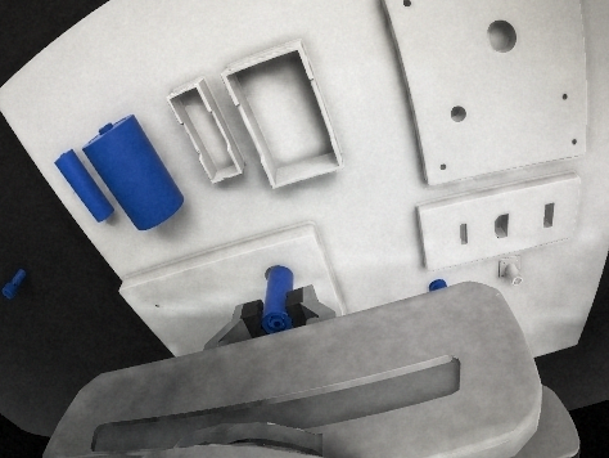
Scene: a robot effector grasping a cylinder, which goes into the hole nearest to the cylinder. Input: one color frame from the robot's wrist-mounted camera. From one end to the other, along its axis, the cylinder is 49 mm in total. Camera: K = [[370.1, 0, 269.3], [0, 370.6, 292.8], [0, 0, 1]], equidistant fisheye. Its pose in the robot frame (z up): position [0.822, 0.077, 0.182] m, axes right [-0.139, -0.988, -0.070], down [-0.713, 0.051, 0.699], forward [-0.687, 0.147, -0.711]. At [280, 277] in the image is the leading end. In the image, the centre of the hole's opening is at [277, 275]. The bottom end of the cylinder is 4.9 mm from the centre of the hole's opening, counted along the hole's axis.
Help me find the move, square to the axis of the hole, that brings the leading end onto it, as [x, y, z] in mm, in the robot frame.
[-3.0, 2.6, 0.0]
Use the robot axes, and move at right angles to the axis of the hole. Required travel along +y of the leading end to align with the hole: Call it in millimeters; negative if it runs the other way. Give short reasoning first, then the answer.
Move right ≈ -2.0 mm, along [-0.18, -0.98, 0.00]
Move to the far side ≈ 3.4 mm, along [-0.98, 0.18, 0.00]
y: -2.0 × -0.98 + 3.4 × 0.18 = 2.6 mm
Answer: 2.6
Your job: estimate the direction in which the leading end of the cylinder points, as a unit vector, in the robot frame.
[-0.21, 0.03, -0.98]
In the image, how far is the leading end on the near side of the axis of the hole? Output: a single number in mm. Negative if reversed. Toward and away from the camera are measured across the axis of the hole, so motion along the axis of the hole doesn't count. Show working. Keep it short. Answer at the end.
Leading end at [280, 277], hole at [277, 275]
Gap along the axis ≈ 4.9 mm
Pushed straight in, it lands at [281, 271]
Its miss has a component of 4.0 px to the near side
Scale that way ≈ 1.17 px/mm
Offset = 4.0 / 1.17 = 3.4 mm
Answer: 3.4
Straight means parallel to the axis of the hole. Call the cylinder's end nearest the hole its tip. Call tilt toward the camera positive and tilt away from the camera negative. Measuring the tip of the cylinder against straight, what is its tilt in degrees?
-12°
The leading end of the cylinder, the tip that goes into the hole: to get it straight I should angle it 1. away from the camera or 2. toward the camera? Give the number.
2
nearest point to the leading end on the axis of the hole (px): [277, 280]
